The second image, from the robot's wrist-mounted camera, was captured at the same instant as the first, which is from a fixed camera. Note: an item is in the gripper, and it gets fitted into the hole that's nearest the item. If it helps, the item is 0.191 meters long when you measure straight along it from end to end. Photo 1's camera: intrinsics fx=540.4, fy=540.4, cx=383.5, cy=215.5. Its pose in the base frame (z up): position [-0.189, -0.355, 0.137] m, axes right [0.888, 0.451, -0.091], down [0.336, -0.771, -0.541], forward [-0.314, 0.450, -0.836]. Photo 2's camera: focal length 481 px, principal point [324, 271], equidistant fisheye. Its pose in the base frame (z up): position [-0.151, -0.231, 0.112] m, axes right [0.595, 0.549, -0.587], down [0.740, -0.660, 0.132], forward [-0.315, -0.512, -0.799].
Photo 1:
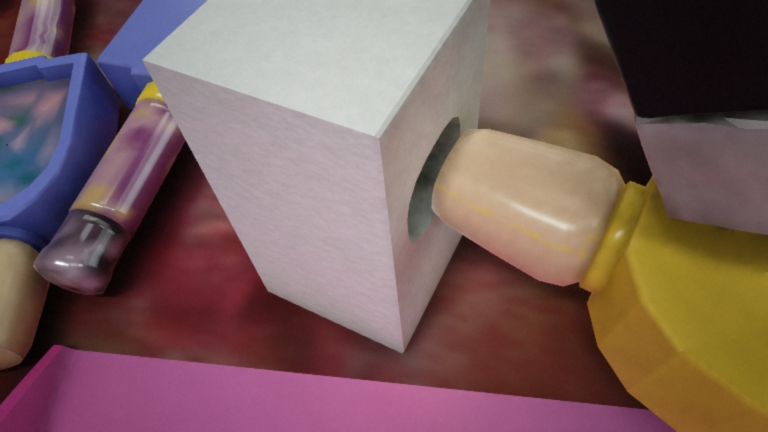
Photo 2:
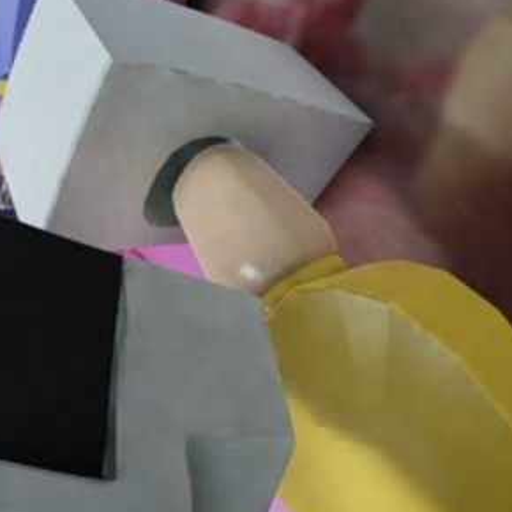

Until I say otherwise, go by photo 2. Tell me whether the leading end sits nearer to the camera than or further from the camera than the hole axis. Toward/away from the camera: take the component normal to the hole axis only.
Nearer
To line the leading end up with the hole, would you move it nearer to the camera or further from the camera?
Further
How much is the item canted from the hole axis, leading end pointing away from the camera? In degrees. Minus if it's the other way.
-4
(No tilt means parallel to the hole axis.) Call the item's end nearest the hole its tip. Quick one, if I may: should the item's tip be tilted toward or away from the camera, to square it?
Away
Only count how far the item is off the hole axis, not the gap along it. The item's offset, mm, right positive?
4.0 mm
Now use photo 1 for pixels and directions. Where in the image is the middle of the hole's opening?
[435, 180]
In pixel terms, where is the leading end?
[447, 168]
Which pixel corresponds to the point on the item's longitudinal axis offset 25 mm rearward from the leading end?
[553, 213]
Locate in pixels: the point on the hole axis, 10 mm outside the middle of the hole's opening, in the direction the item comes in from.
[478, 195]
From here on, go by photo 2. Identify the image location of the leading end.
[206, 171]
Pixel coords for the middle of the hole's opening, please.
[194, 184]
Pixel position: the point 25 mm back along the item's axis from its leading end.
[265, 253]
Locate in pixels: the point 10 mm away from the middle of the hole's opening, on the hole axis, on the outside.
[215, 213]
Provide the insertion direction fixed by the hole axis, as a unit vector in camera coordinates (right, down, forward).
[-0.59, -0.74, 0.31]
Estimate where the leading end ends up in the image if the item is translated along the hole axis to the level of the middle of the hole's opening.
[204, 169]
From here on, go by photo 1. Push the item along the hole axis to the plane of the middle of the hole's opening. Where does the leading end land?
[443, 167]
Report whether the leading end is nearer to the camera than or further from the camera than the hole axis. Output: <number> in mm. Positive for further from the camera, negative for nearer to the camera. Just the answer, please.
3.1
